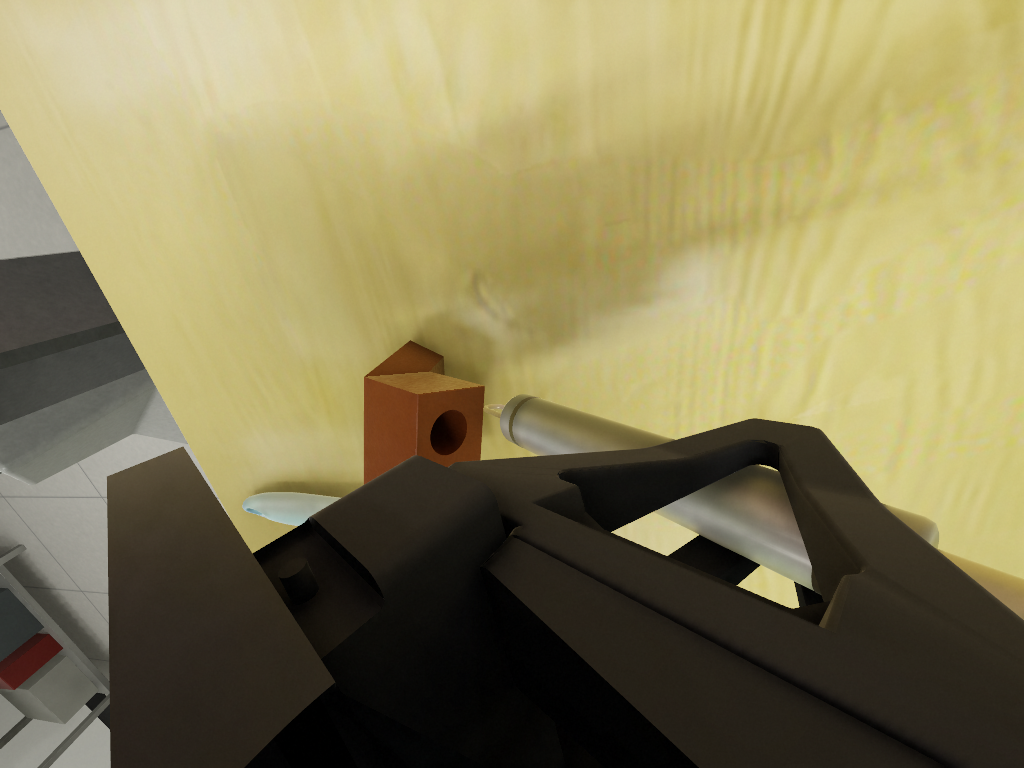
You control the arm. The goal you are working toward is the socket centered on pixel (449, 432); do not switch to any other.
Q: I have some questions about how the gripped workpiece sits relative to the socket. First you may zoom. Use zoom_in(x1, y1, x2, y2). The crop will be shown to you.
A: zoom_in(370, 280, 670, 580)
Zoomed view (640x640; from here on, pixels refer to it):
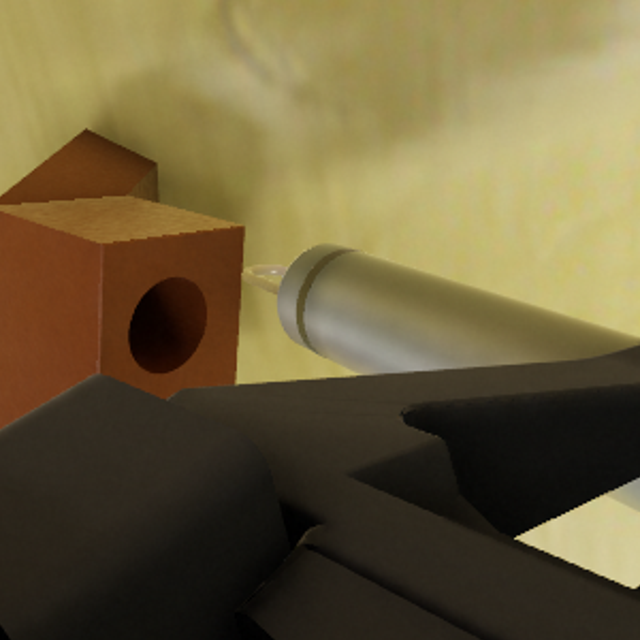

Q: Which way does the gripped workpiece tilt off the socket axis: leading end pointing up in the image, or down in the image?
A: up

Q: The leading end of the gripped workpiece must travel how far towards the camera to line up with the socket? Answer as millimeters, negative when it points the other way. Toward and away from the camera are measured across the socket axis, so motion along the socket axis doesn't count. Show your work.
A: Leading end at (255, 269), socket at (169, 325)
Gap along the axis ≈ 15.5 mm
Pushed straight in, it lands at (203, 253)
Its miss has a component of 7.8 px away from the camera
Scale that way ≈ 3.56 px/mm
Offset = 7.8 / 3.56 = 2.2 mm
=> 2.2

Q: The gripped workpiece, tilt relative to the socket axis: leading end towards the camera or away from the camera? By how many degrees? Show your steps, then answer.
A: If it were straight, the gripped workpiece would be seen about 47° from end-on
It's seen about 35° from end-on
Its rear end leans 47 - 35 = 12° towards the camera, so its leading end points away from the camera
=> away, 12°

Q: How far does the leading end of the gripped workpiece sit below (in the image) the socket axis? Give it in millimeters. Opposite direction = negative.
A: -16.2

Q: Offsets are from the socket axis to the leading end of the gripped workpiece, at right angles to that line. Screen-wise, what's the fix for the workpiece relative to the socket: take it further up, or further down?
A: Take it further down on the screen.
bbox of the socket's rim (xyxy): [128, 277, 207, 374]
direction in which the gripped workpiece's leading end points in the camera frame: [-0.58, -0.17, 0.80]
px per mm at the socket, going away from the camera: 3.6
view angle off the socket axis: 43°
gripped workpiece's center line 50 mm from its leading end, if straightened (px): (476, 335)
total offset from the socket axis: 16.4 mm
